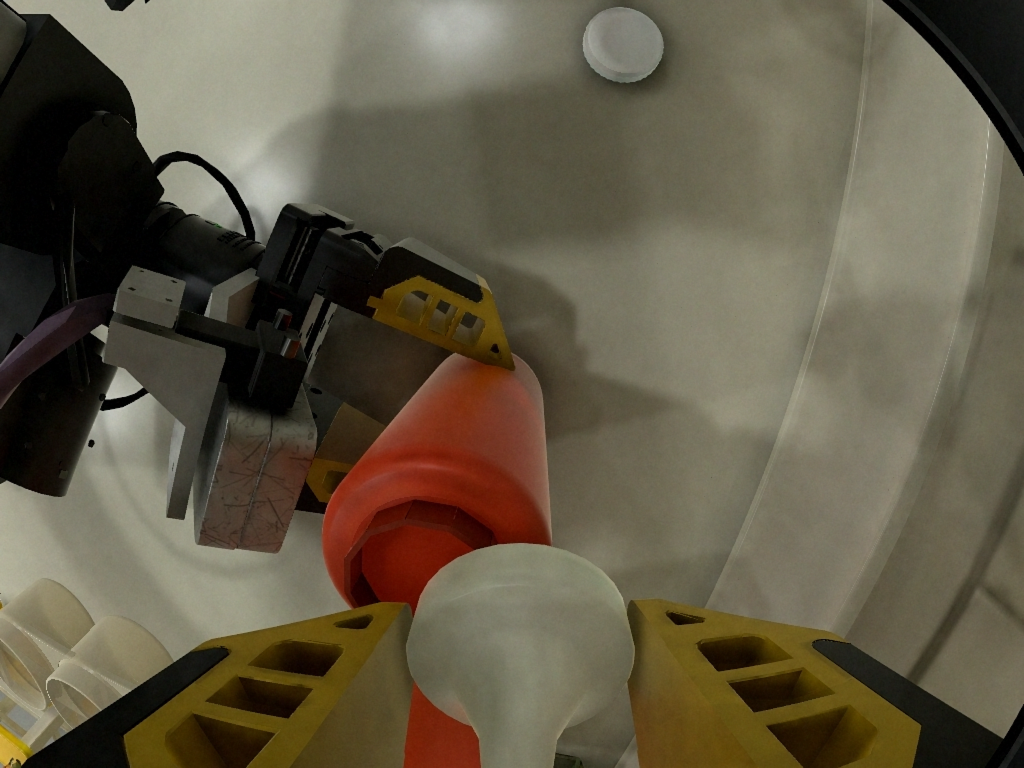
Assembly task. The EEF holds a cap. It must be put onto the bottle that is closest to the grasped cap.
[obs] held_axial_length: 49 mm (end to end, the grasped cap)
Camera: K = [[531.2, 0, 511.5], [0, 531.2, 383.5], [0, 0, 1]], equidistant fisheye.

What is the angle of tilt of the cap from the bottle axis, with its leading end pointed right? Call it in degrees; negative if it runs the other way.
-0.4

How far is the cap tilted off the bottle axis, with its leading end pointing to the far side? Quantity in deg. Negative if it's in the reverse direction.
-1.3

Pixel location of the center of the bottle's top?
[422, 592]

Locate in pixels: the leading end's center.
[521, 626]

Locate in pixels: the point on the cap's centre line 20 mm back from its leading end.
[518, 703]

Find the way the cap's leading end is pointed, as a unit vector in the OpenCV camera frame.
[0.03, -0.26, 0.97]

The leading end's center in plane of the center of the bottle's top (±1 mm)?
No

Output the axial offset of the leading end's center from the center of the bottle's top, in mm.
7.4

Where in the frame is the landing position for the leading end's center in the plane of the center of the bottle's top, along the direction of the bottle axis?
[521, 603]

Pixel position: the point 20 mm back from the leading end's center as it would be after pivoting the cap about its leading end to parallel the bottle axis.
[518, 701]

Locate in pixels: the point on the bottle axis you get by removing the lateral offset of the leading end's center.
[415, 614]
